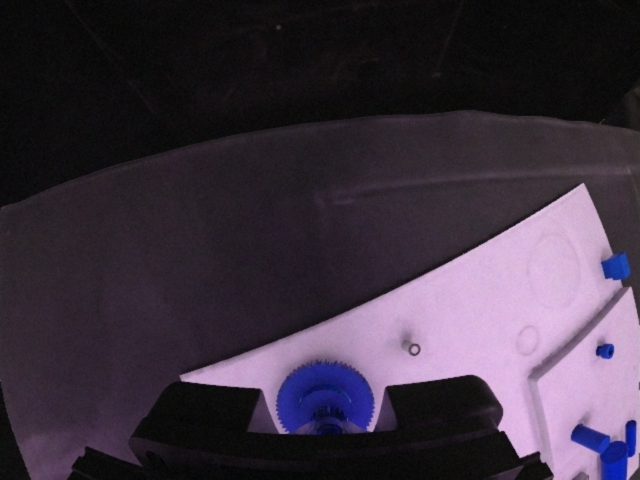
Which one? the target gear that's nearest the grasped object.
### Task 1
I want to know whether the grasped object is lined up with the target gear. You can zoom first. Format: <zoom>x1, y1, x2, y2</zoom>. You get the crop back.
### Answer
<zoom>280, 350, 400, 470</zoom>
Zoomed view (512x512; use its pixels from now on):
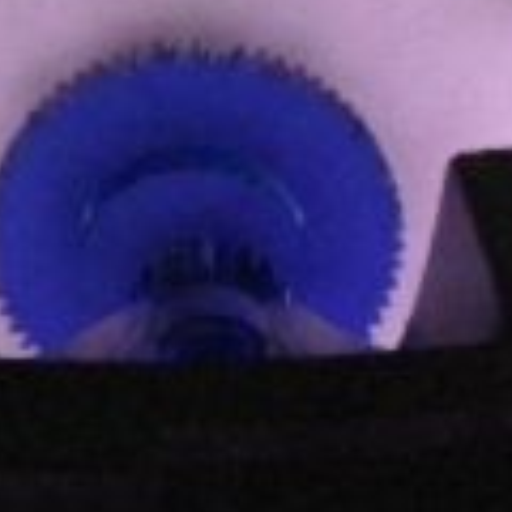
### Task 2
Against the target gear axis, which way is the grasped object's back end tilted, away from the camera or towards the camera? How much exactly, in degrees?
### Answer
Away, 1°
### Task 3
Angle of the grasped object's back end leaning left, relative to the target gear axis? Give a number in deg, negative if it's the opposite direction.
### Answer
-1
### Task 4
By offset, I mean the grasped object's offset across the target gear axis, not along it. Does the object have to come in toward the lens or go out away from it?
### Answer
in
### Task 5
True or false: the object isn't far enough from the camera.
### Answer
False
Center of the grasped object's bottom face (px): [208, 302]
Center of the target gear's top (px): [193, 275]
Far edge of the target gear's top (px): [194, 377]
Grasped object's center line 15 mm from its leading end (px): [211, 349]
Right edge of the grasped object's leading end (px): [288, 300]
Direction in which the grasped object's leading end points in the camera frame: [0.01, 0.18, 0.98]
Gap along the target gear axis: 1.5 mm
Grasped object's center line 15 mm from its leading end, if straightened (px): [209, 347]
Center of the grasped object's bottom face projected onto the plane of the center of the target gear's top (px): [208, 298]
